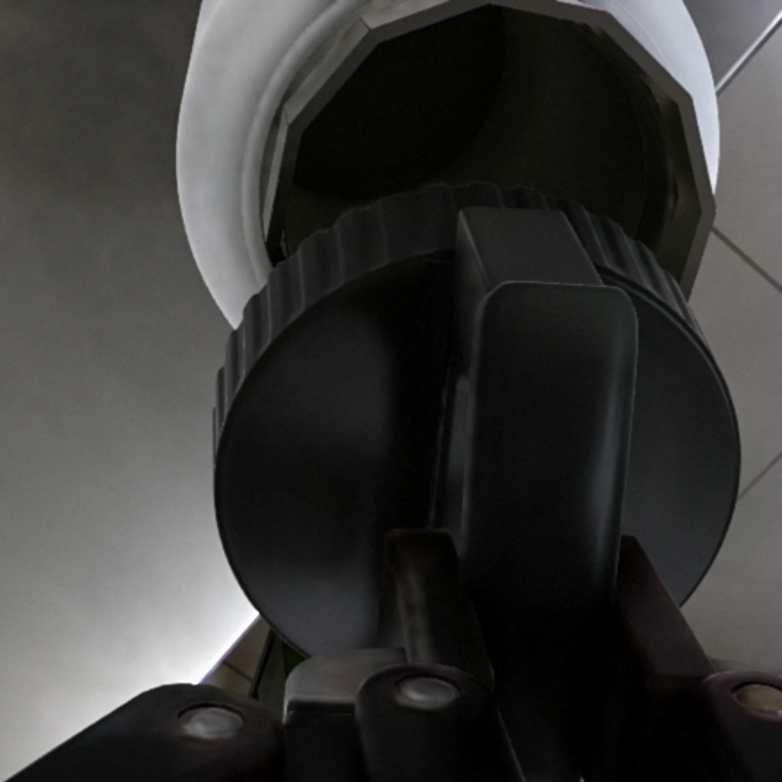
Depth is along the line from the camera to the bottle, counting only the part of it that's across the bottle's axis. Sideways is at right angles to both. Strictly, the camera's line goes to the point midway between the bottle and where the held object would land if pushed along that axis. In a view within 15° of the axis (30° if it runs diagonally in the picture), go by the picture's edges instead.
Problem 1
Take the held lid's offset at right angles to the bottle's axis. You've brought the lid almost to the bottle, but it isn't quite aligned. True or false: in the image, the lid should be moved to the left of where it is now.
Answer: False
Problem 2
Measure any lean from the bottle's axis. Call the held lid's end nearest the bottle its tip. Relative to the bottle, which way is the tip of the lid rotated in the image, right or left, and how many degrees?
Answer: Right, 5 degrees
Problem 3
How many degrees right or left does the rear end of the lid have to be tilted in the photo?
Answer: 5° right.
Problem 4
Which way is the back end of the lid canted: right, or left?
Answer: It's canted left.
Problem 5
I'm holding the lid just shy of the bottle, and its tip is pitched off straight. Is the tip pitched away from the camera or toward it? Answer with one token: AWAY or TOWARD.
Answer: TOWARD
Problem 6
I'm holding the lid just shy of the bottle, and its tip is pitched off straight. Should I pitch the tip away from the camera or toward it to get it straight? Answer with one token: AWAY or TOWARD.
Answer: AWAY
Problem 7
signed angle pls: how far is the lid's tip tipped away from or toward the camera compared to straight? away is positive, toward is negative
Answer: -6°
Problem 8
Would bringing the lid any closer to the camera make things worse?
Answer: No
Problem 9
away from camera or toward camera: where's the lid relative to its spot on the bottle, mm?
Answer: away from camera, 19 mm
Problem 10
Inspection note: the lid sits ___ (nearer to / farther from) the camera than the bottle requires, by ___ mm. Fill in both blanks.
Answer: Farther from, 19 mm
